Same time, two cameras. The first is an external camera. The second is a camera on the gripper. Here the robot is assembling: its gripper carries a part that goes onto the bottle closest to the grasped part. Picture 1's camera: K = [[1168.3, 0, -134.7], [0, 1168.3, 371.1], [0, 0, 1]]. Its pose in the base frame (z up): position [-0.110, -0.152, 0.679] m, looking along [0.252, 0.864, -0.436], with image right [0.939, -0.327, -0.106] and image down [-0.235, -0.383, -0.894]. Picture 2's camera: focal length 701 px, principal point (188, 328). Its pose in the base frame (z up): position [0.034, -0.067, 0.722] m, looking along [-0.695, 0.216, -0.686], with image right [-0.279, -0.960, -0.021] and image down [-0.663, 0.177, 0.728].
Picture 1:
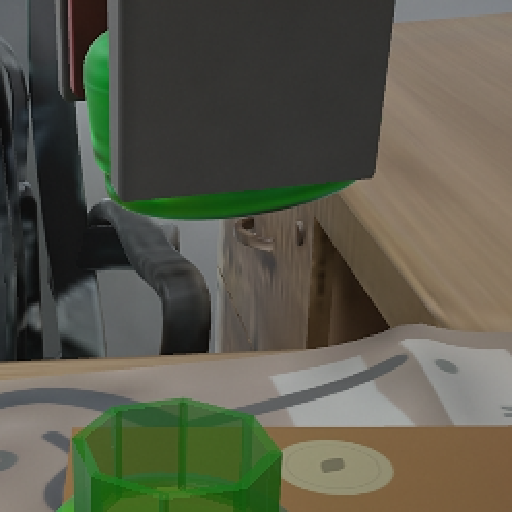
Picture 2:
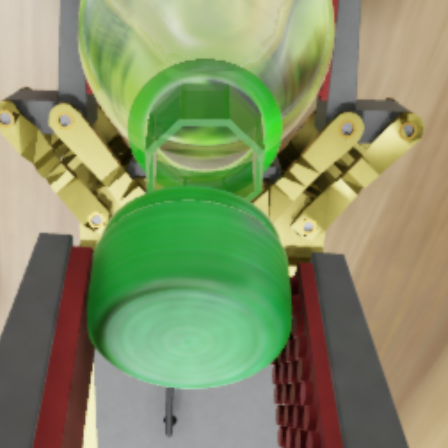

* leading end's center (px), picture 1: (235, 172)
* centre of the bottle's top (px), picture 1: (174, 444)
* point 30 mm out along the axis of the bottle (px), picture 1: (176, 208)
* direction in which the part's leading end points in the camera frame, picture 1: [0.22, 0.88, 0.43]
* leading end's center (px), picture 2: (190, 252)
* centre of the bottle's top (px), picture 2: (204, 172)
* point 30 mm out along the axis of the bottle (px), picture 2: (203, 276)
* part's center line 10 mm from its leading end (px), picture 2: (189, 302)
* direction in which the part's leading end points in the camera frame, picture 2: [0.02, -0.80, 0.60]
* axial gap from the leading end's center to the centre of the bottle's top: 32.5 mm
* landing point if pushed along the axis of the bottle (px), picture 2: (193, 139)
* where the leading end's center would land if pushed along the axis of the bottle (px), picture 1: (227, 429)
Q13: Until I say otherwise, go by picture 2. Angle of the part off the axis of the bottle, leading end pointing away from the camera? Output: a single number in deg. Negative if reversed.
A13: -6
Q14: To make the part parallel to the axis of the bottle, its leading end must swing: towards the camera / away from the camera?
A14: away
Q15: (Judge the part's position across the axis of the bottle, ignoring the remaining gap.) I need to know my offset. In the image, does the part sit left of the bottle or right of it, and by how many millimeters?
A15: Left of it, 2.1 mm
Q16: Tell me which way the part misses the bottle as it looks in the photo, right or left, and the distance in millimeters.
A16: Left, 2.1 millimeters
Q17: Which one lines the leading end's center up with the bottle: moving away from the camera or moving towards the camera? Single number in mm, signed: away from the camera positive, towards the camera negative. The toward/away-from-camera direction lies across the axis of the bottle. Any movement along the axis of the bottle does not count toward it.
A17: +7.2
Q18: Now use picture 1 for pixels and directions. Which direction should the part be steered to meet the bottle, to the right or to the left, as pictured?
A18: It should be steered to the left.
